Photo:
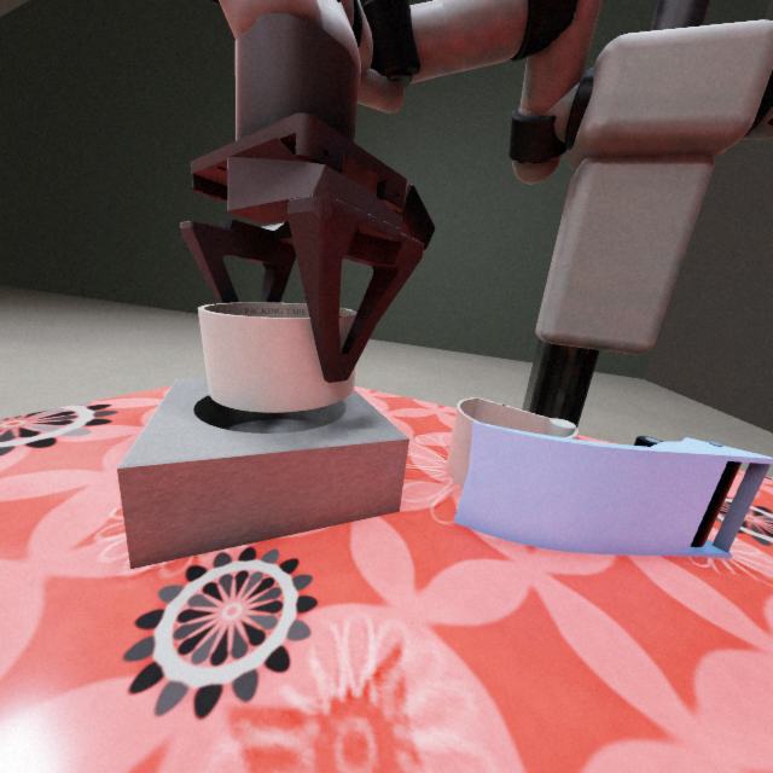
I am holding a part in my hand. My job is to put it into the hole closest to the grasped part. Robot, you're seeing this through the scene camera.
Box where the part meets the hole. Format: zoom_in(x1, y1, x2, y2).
zoom_in(90, 250, 390, 550)
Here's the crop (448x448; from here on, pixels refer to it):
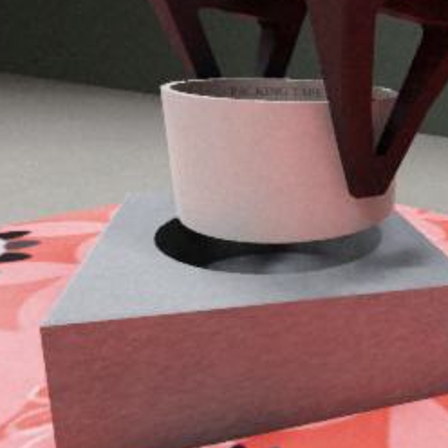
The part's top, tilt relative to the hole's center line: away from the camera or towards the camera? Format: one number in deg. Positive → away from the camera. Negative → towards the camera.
-3
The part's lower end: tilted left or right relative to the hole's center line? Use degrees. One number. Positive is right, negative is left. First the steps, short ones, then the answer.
Lower end at [293, 201]
30 mm back along its center line: [290, 128]
If it were straight, that would be at [295, 127]
The difference has a component of 5.2 px left
At about 2.71 px/mm, that's 5.2 / 2.71 = 1.9 mm
Its top leans asin(1.9 / 30) = 4° that way, so its lower end points right
Answer: +4
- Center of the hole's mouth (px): [277, 230]
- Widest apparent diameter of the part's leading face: 217 px
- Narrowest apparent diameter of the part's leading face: 68 px
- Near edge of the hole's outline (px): [274, 274]
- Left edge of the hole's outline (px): [157, 230]
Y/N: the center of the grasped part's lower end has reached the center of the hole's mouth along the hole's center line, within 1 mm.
No
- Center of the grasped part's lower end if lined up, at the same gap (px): [277, 204]
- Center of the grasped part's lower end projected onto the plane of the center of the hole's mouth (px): [292, 227]
